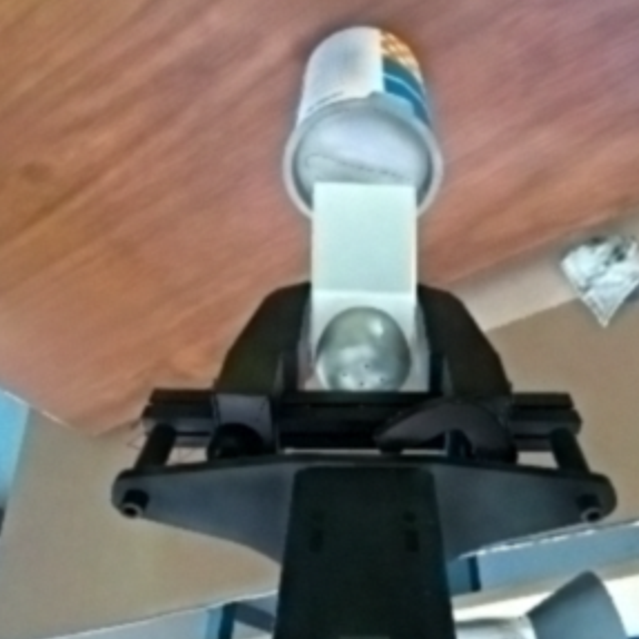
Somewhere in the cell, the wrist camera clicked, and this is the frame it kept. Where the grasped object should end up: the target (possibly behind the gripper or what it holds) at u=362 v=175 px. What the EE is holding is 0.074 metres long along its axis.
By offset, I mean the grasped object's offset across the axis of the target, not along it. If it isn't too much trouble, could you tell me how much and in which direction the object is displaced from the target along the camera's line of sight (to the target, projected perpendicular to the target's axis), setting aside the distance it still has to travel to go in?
3 mm toward the camera

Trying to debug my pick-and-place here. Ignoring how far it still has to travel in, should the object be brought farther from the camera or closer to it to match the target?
Farther

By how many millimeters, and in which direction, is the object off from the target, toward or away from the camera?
3 mm toward the camera

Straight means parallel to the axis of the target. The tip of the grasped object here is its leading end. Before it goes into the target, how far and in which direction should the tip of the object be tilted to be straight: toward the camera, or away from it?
7° toward the camera
